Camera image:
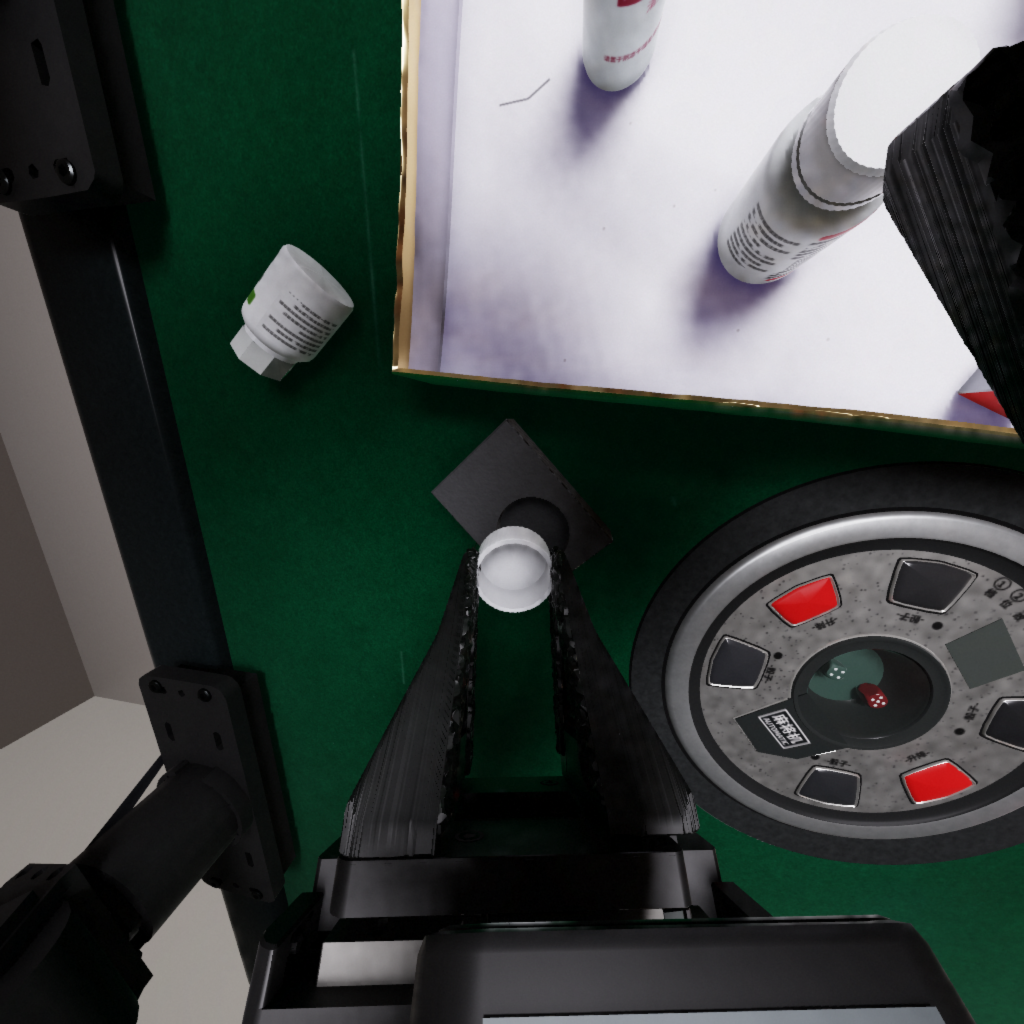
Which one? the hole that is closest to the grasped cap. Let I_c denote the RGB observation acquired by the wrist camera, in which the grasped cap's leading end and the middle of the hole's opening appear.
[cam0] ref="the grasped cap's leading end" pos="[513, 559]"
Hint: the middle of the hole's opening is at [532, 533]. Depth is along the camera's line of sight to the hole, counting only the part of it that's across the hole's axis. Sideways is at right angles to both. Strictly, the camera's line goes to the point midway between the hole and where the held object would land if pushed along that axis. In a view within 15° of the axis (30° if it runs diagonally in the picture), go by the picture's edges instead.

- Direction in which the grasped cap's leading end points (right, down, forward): [0.00, -0.30, 0.95]
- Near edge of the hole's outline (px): [546, 500]
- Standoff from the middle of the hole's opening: 29 mm
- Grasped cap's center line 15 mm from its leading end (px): [514, 576]
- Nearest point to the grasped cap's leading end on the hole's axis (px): [523, 554]
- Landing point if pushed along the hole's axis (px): [524, 536]
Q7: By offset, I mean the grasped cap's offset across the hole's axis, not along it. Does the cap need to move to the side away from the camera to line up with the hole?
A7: No
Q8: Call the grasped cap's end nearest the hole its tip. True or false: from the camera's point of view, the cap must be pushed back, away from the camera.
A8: False
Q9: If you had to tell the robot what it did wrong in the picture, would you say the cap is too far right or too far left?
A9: I'd say it's too far left.
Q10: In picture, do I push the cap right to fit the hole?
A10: Yes
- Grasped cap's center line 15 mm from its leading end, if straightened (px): [506, 574]
